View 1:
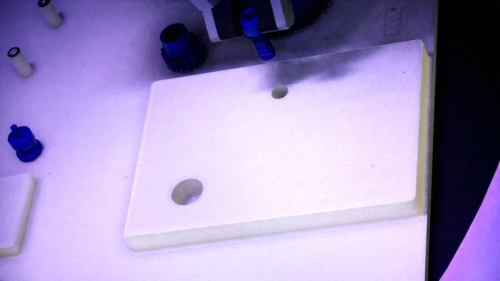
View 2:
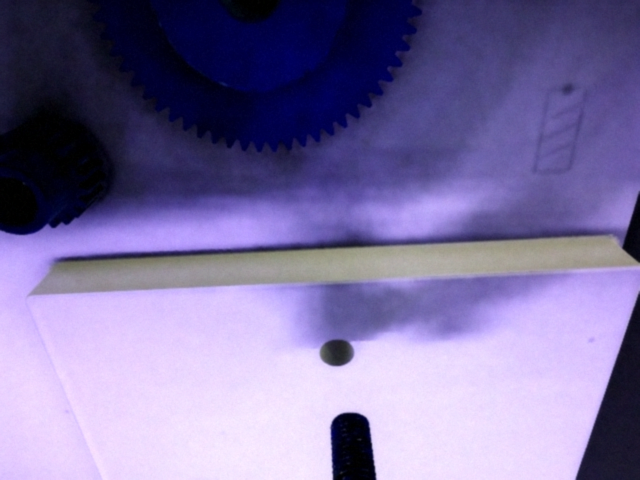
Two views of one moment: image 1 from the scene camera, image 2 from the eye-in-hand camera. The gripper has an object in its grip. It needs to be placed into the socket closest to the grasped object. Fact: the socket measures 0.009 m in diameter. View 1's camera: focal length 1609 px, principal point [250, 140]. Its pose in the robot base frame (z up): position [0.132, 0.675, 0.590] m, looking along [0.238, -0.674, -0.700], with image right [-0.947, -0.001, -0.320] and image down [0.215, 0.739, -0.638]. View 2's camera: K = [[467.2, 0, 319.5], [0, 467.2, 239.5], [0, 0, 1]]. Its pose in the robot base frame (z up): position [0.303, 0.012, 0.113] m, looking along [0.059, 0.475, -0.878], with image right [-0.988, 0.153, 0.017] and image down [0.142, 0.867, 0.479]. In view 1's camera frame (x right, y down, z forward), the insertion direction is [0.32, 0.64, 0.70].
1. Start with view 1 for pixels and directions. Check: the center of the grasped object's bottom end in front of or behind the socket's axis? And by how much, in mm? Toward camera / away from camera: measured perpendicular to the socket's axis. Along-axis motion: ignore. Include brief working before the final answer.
View 1: leading end at [268, 54], socket at [279, 92]
View 2: leading end at [349, 423], socket at [336, 353]
Let g be the gap along the axis, d the offset away from view 1's camera, and s the offset to the right in view 1
s ≈ 2.6 mm
In view 1 it looks 19.5 mm out along the axis: 0.73 g + 0.69 d = 19.5
In view 2 it looks 14.7 mm out along the axis: 0.67 g - 0.69 d - 0.27 s = 14.7
Solving: g = 24.9 mm, d = 1.9 mm
Answer: behind, 1.9 mm
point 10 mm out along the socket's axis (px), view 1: [273, 79]
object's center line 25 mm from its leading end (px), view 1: [251, 21]
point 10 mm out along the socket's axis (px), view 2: [338, 381]
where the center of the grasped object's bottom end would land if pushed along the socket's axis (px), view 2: [342, 344]
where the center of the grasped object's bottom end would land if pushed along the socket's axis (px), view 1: [283, 87]

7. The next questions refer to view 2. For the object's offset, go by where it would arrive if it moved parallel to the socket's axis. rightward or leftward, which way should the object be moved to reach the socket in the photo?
leftward
